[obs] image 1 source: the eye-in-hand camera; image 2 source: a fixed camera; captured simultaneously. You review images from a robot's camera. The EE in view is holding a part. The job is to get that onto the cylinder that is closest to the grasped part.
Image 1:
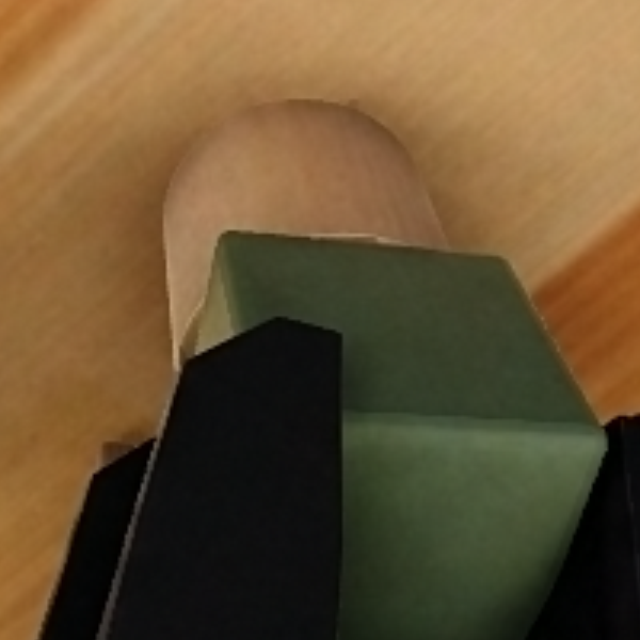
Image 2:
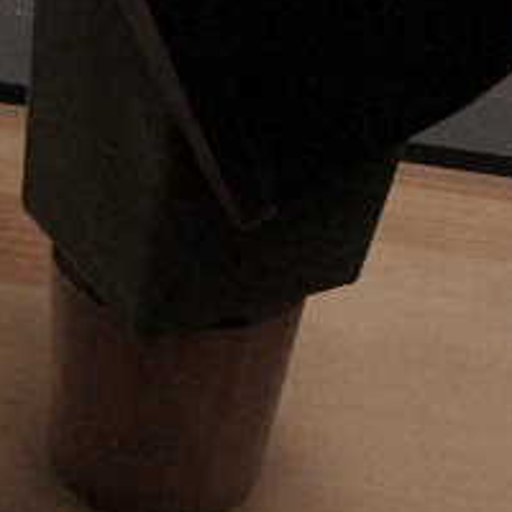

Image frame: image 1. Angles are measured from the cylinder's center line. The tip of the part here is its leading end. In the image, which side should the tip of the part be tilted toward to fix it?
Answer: Right
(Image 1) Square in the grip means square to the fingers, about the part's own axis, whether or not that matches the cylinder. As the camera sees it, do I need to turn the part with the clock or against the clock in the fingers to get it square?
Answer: with
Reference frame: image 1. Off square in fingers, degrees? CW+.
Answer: -11°
